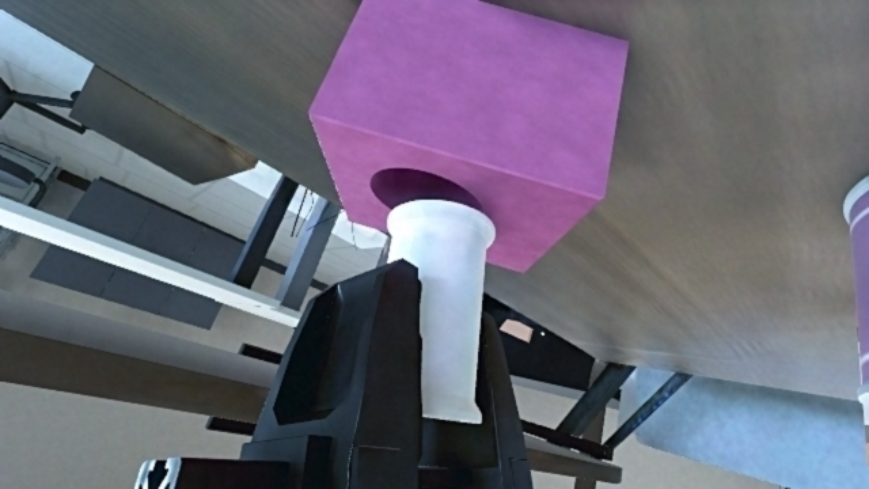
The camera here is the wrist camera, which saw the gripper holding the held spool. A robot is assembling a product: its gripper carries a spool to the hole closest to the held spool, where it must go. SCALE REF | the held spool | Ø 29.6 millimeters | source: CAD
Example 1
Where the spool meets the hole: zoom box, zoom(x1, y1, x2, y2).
zoom(250, 70, 580, 400)
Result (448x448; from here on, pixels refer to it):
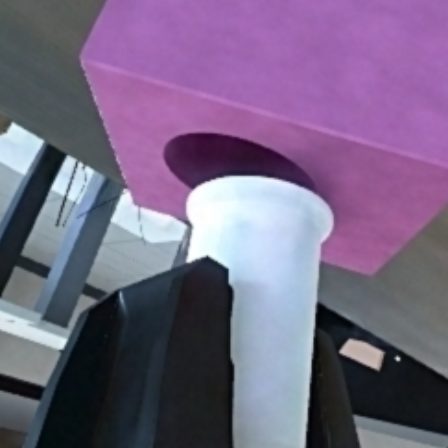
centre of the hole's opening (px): [239, 179]
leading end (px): [259, 213]
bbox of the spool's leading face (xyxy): [187, 174, 333, 243]
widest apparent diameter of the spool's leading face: 147 px
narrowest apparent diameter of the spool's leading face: 67 px
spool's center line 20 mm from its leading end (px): [247, 308]
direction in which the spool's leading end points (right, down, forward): [0.12, -0.90, 0.41]
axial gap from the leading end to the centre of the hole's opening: 5.9 mm
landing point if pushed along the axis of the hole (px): [267, 188]
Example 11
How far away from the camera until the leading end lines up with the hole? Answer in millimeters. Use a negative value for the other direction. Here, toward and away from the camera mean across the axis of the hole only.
0.0
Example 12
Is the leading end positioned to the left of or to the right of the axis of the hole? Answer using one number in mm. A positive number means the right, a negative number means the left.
6.0
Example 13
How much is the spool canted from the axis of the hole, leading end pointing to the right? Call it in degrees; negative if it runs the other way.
-8
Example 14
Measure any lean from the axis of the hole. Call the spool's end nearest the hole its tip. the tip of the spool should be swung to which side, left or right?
right
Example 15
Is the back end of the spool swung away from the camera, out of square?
No
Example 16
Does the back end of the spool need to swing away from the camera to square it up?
Yes
